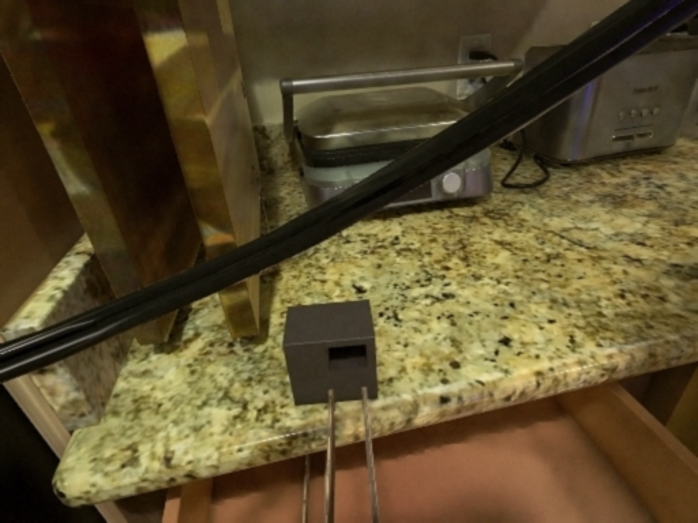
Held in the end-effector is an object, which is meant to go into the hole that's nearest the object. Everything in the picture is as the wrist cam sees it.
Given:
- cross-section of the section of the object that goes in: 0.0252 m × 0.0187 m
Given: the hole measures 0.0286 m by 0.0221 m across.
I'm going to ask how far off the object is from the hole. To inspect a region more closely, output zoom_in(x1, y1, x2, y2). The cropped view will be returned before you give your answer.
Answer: zoom_in(170, 213, 480, 523)
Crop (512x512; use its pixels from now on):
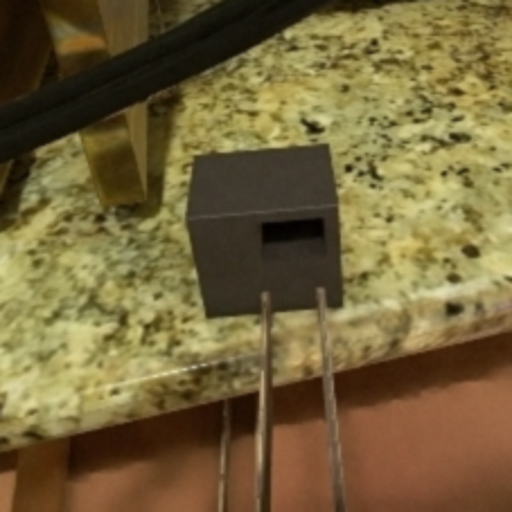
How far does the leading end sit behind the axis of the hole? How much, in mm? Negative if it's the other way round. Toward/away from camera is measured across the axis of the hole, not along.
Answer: 6.5
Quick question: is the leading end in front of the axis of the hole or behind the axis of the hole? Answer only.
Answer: Behind
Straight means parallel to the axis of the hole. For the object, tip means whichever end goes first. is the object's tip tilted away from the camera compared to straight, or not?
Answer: yes
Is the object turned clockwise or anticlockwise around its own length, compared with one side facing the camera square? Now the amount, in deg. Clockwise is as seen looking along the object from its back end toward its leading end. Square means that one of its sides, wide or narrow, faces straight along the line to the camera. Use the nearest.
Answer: Anticlockwise, 2°
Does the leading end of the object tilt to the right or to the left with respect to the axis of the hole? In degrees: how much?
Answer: Right, 1°
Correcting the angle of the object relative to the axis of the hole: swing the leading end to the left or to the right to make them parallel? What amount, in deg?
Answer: Left, 1°
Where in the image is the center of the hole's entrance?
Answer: (292, 239)
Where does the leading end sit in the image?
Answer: (294, 307)
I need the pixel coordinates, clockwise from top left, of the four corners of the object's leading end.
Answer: (261, 290), (324, 285), (326, 323), (265, 327)
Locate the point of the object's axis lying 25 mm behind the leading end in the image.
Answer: (295, 350)
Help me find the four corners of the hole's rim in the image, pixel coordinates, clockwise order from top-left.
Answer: (257, 223), (324, 217), (326, 254), (262, 260)
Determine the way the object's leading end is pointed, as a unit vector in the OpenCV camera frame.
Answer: [-0.02, -0.29, 0.96]
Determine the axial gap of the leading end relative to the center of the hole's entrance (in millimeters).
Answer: 31.0 mm
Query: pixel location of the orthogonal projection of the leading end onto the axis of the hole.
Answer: (296, 295)
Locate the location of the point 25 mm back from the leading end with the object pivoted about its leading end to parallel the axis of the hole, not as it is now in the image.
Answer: (297, 362)
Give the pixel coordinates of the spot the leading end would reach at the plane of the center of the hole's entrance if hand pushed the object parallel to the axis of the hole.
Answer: (290, 250)
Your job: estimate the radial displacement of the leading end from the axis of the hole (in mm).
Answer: 6.5 mm
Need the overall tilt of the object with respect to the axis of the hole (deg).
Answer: 14°
